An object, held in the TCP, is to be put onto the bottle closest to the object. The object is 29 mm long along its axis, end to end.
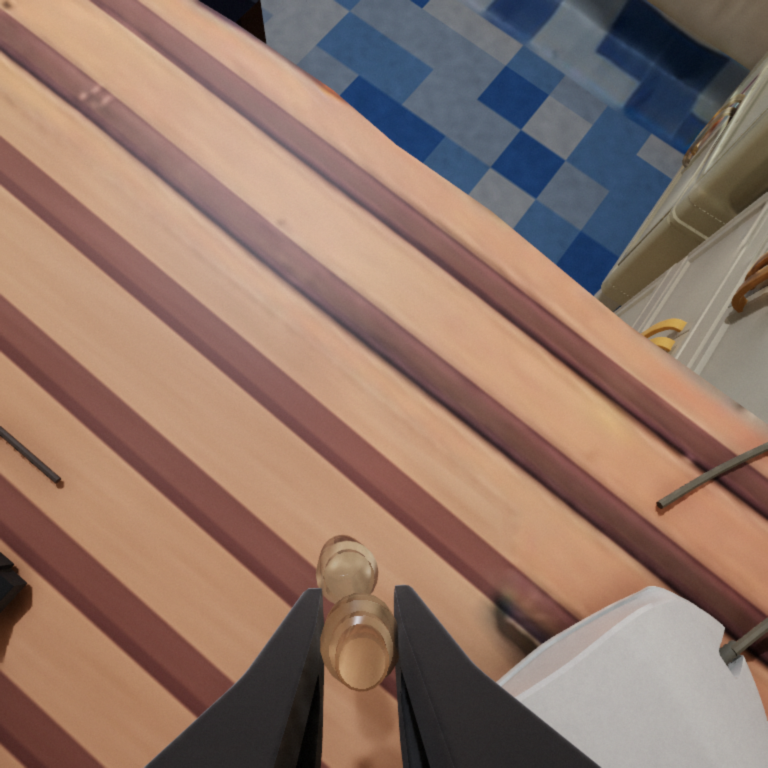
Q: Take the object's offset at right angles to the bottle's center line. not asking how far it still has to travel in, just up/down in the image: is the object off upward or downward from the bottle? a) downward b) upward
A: a
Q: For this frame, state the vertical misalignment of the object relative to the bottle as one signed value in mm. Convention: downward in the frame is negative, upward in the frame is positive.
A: -9 mm
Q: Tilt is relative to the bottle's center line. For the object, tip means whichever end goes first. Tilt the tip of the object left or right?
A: Left
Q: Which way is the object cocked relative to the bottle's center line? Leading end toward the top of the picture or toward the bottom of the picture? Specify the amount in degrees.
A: down, 2°
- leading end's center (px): (360, 630)
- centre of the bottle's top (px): (349, 578)
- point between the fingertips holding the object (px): (358, 612)
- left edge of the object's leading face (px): (323, 631)
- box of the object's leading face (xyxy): [324, 592, 395, 670]
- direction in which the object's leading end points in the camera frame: [-0.05, 0.26, 0.96]
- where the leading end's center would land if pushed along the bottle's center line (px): (358, 626)
